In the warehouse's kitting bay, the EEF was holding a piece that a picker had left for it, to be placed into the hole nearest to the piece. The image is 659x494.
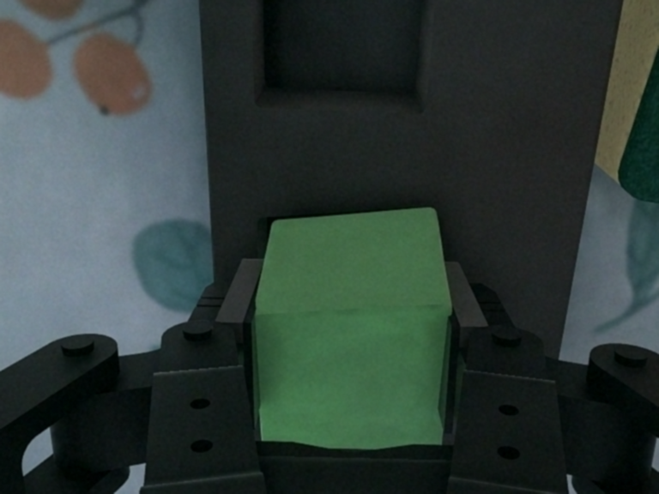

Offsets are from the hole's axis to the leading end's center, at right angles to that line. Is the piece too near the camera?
Yes

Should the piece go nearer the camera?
No

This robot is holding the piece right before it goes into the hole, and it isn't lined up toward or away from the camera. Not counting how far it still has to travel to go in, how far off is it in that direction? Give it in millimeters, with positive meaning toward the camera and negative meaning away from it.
+2.5 mm

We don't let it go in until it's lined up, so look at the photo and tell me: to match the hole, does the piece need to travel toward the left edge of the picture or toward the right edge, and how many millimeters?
Toward the left edge, 4.0 mm

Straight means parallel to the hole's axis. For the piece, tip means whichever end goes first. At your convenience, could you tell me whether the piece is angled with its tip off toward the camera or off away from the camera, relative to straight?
Toward

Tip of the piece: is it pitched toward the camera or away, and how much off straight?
Toward, 6°

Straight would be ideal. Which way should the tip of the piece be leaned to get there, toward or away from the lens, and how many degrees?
Away from the lens, 6°
